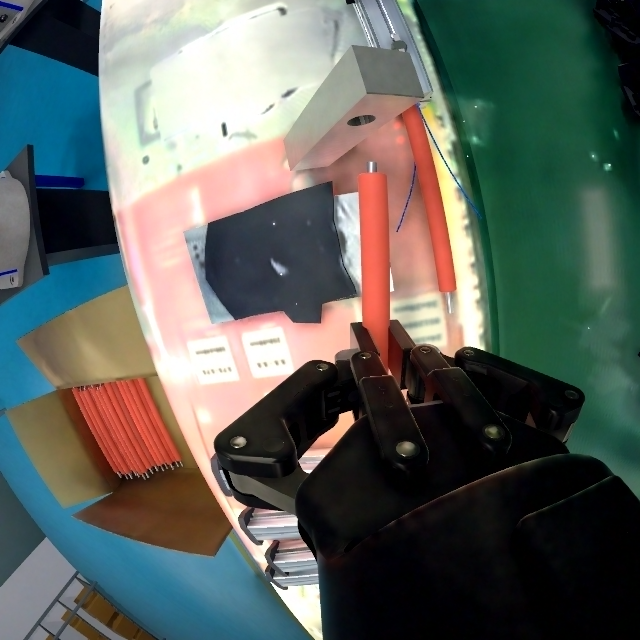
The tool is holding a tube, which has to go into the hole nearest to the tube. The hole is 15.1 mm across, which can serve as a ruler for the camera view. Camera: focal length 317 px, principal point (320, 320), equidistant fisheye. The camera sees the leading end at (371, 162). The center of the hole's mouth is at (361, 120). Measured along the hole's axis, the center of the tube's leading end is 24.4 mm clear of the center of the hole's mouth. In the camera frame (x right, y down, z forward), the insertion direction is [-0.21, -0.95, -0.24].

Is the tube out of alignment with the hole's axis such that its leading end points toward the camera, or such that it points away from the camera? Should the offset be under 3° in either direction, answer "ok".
ok
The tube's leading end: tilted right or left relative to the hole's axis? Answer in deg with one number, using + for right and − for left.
+9.7
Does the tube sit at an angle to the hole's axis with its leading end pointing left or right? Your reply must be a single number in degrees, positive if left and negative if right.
-9.7
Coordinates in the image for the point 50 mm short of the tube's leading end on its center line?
(375, 260)
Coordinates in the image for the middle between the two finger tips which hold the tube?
(373, 337)
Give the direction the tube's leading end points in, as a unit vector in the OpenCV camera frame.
[-0.05, -0.96, -0.28]
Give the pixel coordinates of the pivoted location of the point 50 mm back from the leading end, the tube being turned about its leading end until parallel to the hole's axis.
(392, 258)
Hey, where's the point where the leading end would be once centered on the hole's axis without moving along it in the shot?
(372, 163)
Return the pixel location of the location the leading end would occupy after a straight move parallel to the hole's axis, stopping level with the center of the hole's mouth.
(360, 118)
